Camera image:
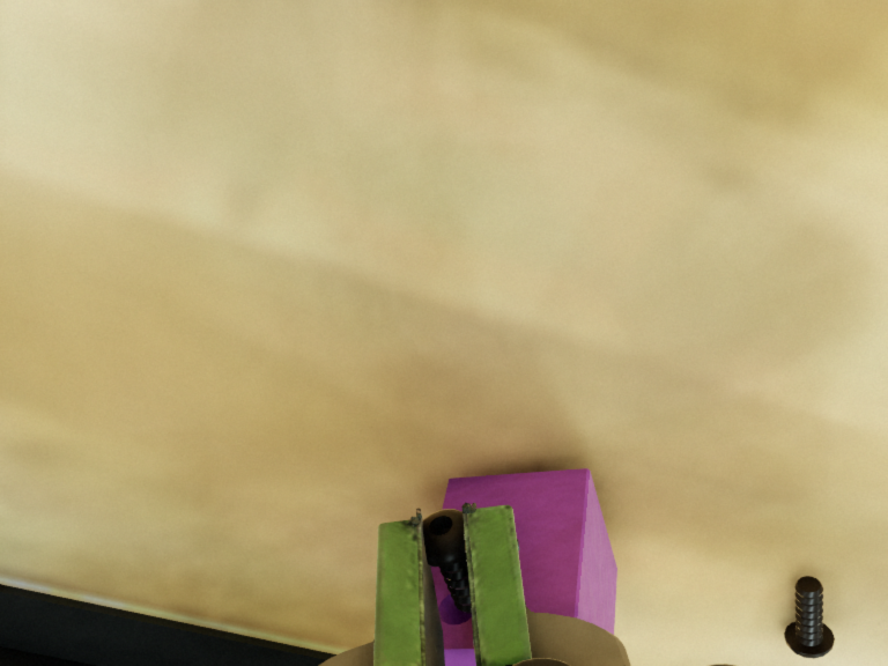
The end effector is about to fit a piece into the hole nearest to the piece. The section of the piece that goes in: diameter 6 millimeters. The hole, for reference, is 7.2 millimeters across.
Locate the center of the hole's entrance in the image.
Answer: (457, 607)
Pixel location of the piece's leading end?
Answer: (472, 601)
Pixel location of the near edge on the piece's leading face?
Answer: (478, 614)
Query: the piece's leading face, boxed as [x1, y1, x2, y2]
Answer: [455, 586, 489, 615]
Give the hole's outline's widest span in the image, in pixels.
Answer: 41
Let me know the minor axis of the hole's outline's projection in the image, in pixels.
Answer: 31
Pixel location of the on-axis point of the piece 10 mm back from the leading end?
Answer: (456, 563)
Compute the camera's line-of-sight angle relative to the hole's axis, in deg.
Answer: 41
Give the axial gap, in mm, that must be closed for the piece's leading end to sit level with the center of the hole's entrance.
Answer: 6 mm
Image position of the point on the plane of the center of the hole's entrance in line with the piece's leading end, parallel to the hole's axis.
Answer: (481, 622)
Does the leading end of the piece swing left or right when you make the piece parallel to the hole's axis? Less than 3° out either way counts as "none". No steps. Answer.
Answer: none
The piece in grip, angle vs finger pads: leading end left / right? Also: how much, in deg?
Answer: 10° right
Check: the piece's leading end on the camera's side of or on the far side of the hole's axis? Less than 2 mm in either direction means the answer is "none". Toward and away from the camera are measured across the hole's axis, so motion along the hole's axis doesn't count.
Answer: Camera's side
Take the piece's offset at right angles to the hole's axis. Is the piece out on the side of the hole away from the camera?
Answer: No
